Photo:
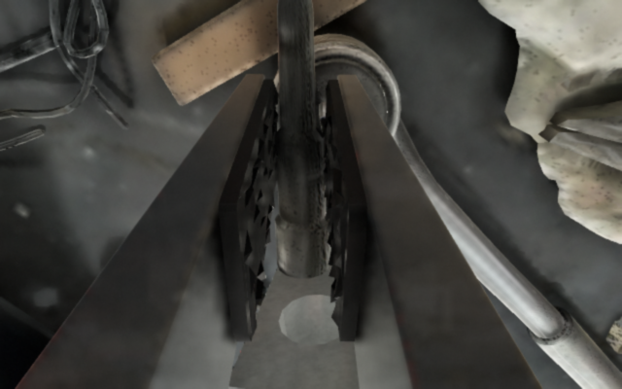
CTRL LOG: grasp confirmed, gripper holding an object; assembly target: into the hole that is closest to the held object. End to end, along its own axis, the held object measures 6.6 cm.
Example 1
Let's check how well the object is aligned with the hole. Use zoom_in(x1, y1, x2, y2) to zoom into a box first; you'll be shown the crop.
zoom_in(120, 29, 480, 389)
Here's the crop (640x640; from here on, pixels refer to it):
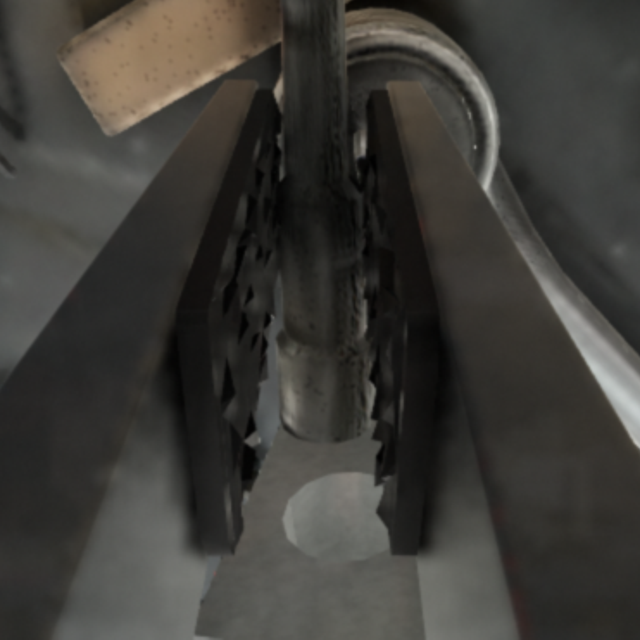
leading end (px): (326,416)
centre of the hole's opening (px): (346,513)
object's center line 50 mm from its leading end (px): (315,60)
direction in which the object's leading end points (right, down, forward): [0.02, 0.89, 0.46]
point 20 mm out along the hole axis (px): (334,403)
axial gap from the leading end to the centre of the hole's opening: 14.2 mm
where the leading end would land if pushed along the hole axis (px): (335,490)
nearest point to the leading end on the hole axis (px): (338,437)

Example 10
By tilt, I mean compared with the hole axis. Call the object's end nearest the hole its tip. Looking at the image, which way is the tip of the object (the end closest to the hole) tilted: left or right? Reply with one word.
left

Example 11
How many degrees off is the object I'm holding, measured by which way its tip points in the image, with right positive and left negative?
-4°

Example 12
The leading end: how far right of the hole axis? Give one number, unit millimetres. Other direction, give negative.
-1.3

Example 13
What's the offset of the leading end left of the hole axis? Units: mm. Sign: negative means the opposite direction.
1.3

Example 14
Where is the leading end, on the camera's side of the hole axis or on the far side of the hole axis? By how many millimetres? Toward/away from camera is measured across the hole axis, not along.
far side, 5.2 mm
